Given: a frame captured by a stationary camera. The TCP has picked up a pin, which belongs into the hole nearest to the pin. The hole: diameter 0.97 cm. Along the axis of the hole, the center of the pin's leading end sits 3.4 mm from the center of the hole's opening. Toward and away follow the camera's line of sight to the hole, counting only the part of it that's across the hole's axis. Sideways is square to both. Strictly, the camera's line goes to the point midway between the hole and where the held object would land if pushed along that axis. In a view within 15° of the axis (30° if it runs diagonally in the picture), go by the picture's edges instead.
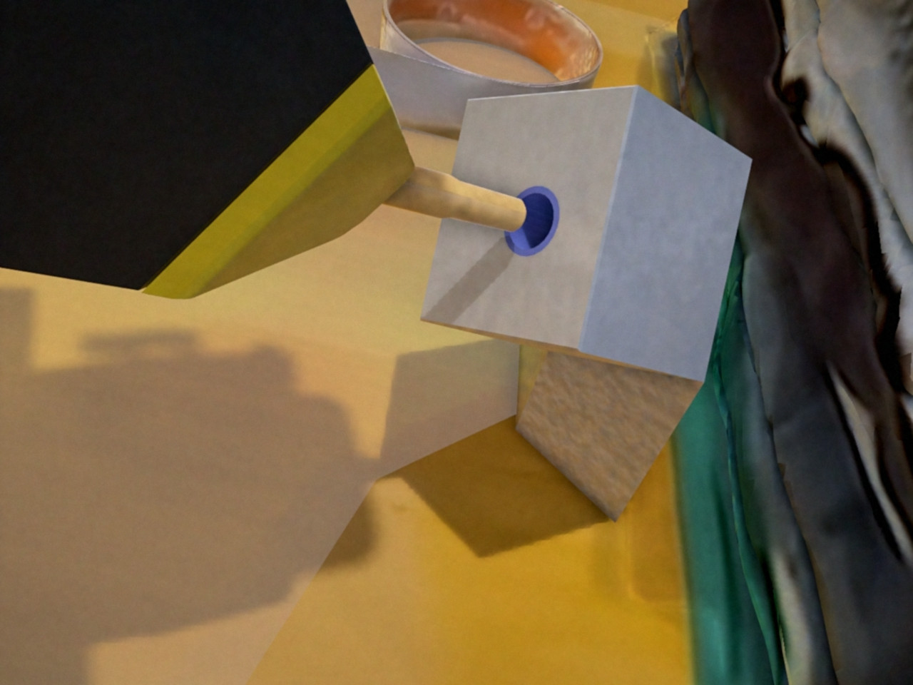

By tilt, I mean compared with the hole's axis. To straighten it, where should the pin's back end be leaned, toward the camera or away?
It should be leaned toward the camera.

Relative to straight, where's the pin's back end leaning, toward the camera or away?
It's leaning away from the camera.

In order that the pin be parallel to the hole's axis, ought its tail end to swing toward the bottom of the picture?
no

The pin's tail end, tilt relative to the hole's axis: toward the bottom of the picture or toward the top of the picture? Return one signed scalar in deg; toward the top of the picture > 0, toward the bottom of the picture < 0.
-6

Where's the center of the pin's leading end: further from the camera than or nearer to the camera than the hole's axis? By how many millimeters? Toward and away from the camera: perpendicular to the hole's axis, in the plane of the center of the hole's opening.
0.1 mm nearer
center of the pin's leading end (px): (518, 216)
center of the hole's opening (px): (531, 221)
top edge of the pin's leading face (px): (523, 199)
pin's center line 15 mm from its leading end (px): (440, 195)
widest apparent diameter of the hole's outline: 59 px
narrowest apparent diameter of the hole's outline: 42 px
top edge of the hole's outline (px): (541, 193)
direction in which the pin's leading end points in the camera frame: [0.84, 0.14, 0.52]
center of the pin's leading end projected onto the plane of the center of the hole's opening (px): (531, 221)
